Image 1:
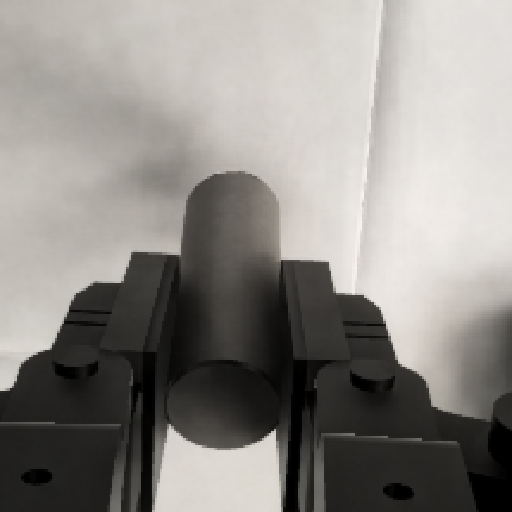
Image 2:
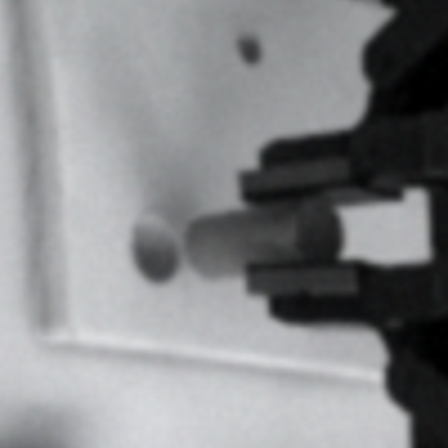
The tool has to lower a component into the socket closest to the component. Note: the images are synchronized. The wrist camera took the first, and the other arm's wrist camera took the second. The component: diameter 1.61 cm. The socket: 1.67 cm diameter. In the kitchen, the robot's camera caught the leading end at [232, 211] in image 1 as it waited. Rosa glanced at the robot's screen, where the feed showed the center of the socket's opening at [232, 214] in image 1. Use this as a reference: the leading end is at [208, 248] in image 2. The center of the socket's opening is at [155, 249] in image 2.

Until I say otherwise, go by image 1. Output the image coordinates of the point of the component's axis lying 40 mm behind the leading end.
[225, 363]
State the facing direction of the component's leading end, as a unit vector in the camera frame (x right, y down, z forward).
[0.01, -0.56, 0.83]
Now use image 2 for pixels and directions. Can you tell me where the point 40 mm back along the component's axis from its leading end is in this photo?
[297, 234]
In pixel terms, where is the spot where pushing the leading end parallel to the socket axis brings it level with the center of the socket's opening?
[172, 251]
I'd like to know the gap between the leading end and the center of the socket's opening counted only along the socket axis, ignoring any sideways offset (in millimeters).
14 mm
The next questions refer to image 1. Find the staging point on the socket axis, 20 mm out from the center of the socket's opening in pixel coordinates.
[231, 258]
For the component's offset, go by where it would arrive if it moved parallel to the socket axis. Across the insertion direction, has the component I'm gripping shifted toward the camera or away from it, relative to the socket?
It has shifted toward the camera.
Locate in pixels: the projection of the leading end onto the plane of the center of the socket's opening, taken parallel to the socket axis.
[233, 183]
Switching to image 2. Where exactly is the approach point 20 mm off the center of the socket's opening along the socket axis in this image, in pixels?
[207, 245]
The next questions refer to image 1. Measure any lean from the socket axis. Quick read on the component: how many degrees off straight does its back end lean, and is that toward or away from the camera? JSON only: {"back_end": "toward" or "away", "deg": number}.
{"back_end": "away", "deg": 10.6}
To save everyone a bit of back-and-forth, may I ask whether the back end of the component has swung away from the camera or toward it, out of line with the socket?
Away
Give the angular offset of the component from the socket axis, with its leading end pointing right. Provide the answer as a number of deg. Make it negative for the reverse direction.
0.8
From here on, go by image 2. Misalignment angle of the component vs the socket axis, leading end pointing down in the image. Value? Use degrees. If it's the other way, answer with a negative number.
2.3
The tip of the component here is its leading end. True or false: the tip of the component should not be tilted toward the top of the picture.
False
